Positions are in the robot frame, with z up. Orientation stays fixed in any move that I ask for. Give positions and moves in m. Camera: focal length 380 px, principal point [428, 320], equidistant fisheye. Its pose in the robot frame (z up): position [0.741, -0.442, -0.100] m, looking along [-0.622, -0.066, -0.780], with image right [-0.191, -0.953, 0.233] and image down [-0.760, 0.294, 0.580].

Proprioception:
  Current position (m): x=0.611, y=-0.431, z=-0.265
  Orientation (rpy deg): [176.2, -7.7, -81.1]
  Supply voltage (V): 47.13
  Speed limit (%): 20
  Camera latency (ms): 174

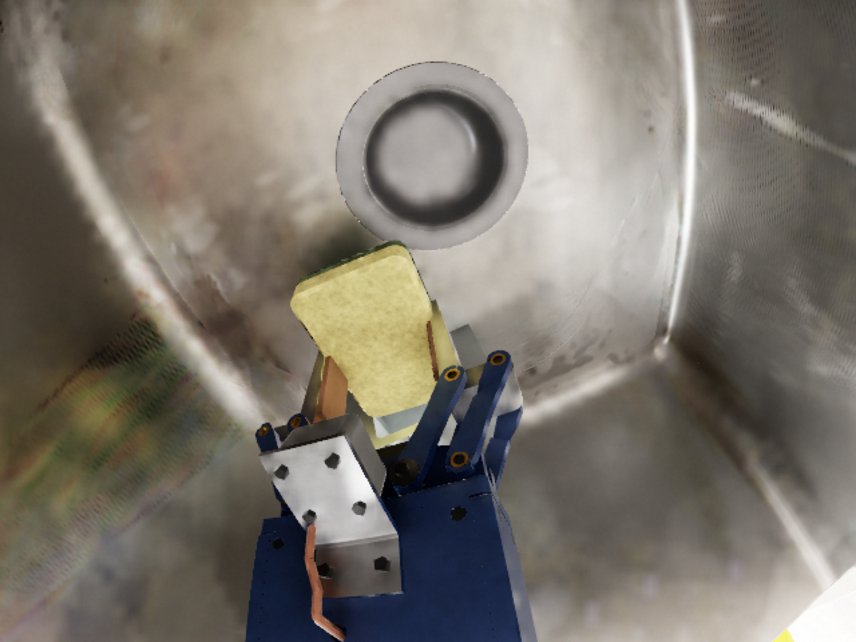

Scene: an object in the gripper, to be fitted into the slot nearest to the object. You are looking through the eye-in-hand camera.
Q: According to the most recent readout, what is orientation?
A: [176.2, -7.7, -81.1]

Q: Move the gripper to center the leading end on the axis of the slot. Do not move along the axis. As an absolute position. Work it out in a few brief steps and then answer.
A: Now at x=0.611, y=-0.431, z=-0.265
Move by x=0.000, y=-0.001, z=0.006
x: 0.611 + 0.000 = 0.611
y: -0.431 - 0.001 = -0.432
z: -0.265 + 0.006 = -0.259
=> x=0.611, y=-0.432, z=-0.259
